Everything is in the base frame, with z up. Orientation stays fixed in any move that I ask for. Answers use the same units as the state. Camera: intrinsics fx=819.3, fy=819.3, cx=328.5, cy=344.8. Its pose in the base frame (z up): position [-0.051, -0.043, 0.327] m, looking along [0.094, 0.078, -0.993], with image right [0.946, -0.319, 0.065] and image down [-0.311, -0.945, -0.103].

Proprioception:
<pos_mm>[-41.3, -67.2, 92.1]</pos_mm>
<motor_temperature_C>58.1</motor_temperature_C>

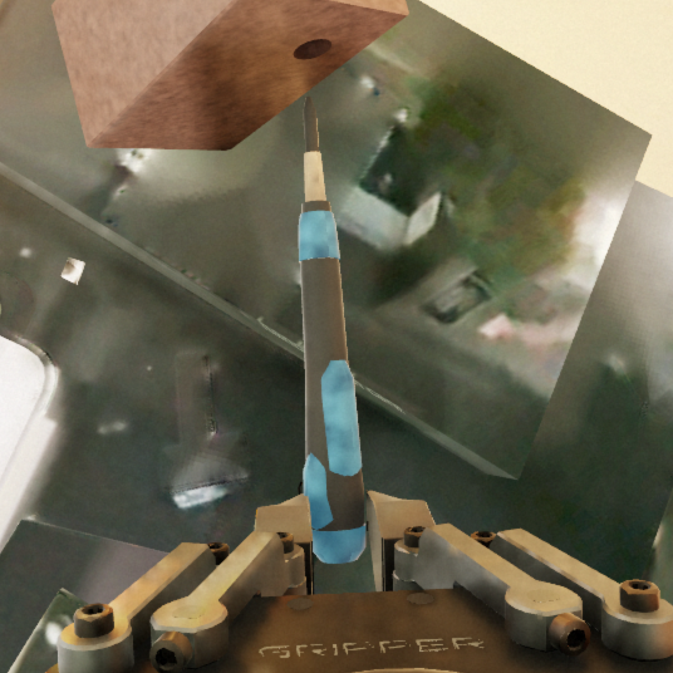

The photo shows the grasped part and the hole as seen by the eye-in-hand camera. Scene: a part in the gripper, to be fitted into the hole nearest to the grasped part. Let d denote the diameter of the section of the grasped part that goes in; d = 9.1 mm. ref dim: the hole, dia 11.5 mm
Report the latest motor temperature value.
58.1 C
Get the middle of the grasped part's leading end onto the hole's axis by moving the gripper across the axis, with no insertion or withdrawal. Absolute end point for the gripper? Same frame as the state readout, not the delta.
[-35.5, -67.5, 85.6]
